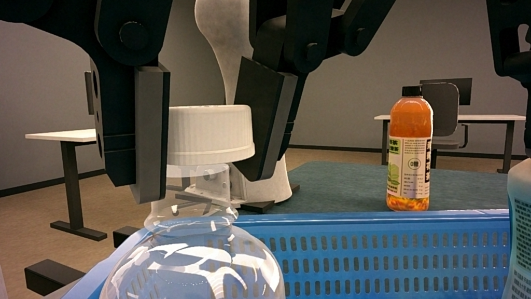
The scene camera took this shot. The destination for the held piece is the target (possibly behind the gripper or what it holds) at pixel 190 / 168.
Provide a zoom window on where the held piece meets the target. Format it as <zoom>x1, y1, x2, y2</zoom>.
<zoom>100, 50, 330, 280</zoom>
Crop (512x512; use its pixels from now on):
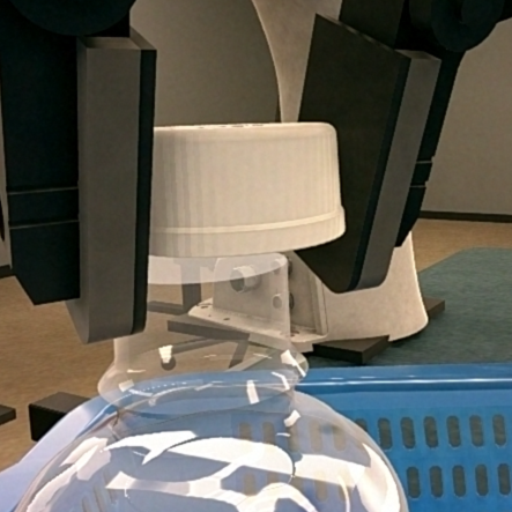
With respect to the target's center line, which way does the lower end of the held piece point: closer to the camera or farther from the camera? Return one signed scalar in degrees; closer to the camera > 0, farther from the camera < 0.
-1
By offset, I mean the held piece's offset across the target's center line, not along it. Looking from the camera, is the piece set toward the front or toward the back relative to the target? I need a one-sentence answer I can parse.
It is set toward the front.
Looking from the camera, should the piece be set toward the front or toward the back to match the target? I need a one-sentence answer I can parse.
It should be set toward the back.
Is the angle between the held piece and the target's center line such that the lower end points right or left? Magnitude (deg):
1° right
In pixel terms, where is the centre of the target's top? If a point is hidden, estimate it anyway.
(200, 263)
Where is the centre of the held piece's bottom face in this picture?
(235, 234)
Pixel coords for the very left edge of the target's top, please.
(108, 269)
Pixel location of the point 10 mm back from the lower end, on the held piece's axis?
(231, 162)
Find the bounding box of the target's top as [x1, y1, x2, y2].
[109, 248, 286, 283]
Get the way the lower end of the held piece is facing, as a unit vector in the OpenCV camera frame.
[0.03, 0.99, 0.16]
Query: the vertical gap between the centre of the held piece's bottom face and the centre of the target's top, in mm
4.6
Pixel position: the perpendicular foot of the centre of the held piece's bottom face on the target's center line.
(198, 232)
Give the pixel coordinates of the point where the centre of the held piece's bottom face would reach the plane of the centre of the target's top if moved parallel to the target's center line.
(236, 267)
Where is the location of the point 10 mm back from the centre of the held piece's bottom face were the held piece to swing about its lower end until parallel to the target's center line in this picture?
(231, 162)
